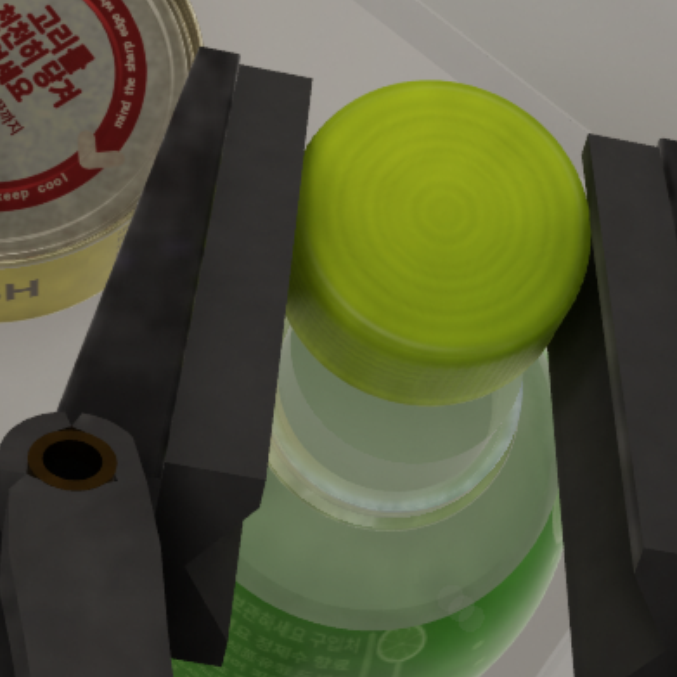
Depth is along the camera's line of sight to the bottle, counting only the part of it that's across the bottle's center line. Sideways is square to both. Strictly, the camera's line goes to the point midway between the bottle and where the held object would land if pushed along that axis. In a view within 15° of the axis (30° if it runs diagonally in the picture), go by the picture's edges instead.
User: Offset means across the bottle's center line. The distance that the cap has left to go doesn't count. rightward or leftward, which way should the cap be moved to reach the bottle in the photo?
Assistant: rightward

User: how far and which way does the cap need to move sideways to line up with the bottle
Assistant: 2.9 mm right

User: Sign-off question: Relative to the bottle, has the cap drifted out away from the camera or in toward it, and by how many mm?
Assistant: Out away from the camera, 3.0 mm
